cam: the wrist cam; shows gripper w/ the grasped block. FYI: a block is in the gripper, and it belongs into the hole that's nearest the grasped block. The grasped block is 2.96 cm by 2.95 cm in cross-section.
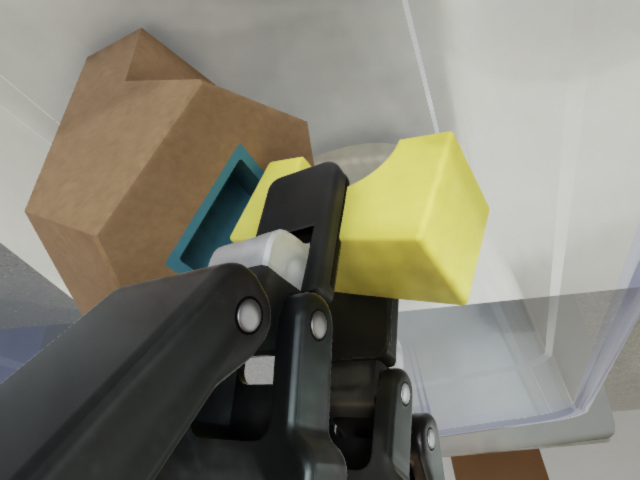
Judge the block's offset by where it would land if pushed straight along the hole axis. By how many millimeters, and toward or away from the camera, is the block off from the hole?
7.2 mm away from the camera.

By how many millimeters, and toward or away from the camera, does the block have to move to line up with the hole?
7.2 mm toward the camera.

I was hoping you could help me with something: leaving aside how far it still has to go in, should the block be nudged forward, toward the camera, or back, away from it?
forward

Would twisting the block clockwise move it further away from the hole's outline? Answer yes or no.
Yes

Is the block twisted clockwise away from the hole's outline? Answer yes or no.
Yes

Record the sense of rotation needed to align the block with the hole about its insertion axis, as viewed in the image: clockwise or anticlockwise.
anticlockwise

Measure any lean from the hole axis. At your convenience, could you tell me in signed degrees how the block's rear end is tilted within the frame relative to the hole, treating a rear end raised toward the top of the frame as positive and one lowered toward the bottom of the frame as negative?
+10°

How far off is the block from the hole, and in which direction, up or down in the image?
5.9 mm up

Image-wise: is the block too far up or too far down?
Too far up

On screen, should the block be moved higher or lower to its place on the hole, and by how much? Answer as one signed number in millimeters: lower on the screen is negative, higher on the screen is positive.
-5.9 mm

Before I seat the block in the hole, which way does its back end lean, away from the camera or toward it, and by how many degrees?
Toward the camera, by 8 degrees.

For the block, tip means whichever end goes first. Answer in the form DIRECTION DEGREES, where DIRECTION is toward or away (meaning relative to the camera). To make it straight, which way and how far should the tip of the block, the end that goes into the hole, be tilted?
toward 8

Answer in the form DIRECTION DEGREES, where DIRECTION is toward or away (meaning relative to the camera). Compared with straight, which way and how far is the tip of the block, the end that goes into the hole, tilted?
away 8
